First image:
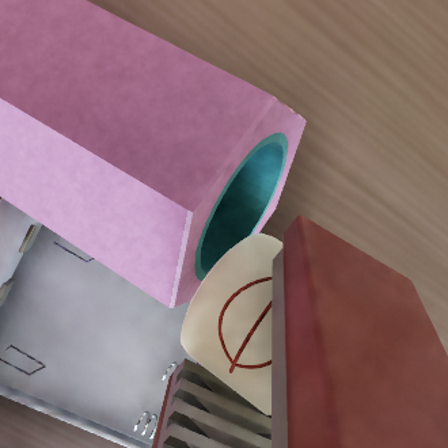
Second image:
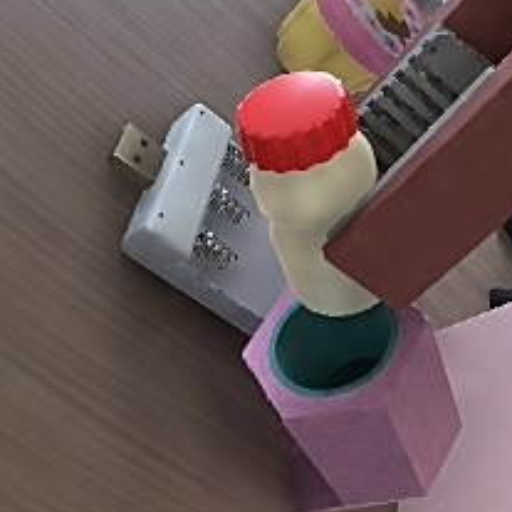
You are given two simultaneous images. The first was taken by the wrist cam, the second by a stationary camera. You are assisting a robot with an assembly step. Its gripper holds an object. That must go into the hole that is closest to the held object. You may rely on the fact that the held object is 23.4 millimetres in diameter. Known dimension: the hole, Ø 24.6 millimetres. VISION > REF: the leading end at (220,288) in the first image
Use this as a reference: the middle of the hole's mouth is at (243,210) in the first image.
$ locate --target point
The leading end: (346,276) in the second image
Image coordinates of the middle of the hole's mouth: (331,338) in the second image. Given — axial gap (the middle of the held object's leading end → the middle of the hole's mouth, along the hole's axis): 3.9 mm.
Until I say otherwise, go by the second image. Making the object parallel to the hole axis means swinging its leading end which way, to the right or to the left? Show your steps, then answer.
Leading end at (346,276)
30 mm back along its center line: (310,167)
If it were straight, that would be at (298,172)
The difference has a component of 13.6 px to the right
At about 5.6 px/mm, that's 13.6 / 5.6 = 2.4 mm
Its rear end leans asin(2.4 / 30) = 5° that way, so its leading end points to the left
Answer: right
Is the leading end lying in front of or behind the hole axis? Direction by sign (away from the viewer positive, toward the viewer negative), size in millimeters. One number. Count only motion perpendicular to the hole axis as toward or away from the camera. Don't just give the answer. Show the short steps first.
The second image: leading end at (346,276), hole at (331,338)
The first image: leading end at (220,288), hole at (243,210)
Let g be the gap along the axis, d the offset away from the second image's camera, and s the offset to the right in the second image
s ≈ 8.2 mm
In the second image it looks 9.9 mm out along the axis: 0.62 g + 0.78 d - 0.04 s = 9.9
In the first image it looks 3.1 mm out along the axis: 0.96 g + 0.14 d - 0.24 s = 3.1
Solving: g = 3.8 mm, d = 10.1 mm
Answer: 10.1
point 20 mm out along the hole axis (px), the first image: (350,272)
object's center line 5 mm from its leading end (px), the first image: (245,305)
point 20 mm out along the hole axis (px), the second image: (299,277)
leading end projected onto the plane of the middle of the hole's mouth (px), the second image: (351,287)
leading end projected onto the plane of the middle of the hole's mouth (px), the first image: (201,276)
